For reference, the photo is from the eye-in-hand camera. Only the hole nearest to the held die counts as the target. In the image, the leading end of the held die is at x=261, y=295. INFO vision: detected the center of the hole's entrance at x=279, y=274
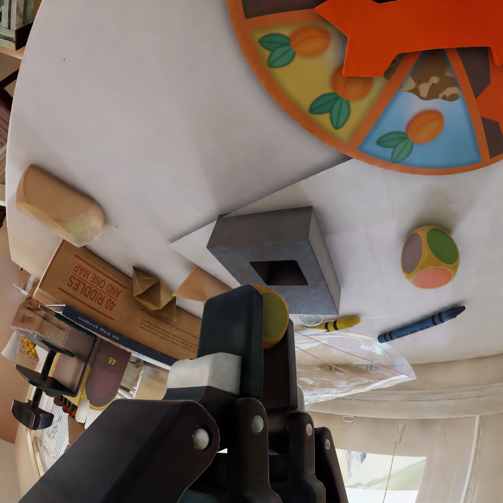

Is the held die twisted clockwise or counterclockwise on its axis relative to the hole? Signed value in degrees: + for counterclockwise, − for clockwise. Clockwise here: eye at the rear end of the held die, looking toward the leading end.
+26
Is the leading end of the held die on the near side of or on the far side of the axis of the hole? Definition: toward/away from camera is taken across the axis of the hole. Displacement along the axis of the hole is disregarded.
near side
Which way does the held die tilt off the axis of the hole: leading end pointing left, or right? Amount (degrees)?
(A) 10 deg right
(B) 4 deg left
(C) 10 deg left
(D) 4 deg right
D
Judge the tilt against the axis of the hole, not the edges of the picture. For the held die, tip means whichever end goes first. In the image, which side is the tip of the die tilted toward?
Right
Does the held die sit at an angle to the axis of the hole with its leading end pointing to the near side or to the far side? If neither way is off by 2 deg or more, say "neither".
neither
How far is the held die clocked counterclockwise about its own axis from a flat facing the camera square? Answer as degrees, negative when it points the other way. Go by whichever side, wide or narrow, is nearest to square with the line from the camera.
-33
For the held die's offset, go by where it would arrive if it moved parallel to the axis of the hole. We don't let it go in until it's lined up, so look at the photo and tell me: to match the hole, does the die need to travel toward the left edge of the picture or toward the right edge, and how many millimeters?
Toward the right edge, 5.7 mm
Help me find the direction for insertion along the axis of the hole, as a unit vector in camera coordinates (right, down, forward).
[0.23, -0.82, 0.52]
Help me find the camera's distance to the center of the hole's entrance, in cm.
11.4 cm
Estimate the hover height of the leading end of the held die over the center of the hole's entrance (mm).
13.7
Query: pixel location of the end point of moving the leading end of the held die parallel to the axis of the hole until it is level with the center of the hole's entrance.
x=268, y=265
